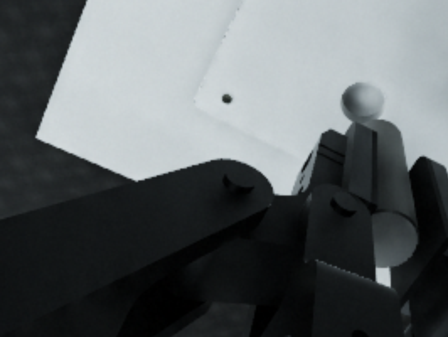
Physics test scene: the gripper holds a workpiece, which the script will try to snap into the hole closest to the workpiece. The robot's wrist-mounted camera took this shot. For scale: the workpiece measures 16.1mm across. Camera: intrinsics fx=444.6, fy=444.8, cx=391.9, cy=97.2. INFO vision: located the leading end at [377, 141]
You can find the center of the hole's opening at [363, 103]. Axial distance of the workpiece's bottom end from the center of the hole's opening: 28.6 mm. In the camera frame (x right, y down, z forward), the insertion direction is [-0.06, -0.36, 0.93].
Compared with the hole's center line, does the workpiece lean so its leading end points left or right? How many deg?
0°
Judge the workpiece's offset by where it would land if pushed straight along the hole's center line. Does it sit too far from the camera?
Yes.
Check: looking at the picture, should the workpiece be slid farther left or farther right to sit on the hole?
Farther left
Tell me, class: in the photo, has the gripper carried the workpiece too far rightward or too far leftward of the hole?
It has carried it too far rightward.
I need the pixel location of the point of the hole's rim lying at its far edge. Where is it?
[364, 124]
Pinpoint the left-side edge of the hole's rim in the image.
[340, 104]
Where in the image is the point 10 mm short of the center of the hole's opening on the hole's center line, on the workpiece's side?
[363, 113]
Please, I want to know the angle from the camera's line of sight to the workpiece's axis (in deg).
27°
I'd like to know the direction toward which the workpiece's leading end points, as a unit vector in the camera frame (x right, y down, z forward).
[-0.06, -0.36, 0.93]
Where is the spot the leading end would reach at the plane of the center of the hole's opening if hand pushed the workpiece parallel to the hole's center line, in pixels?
[375, 107]
